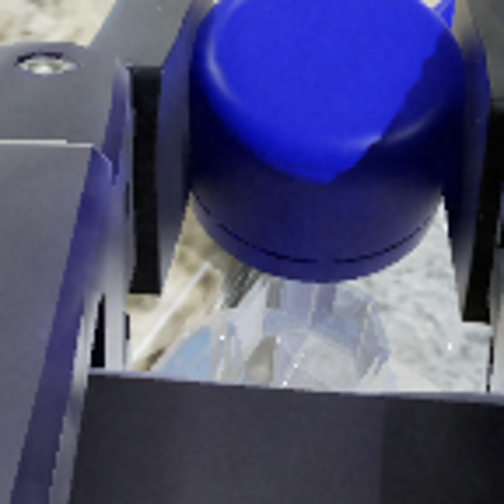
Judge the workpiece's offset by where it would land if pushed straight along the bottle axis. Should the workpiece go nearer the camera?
No

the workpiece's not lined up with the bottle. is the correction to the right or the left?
to the right
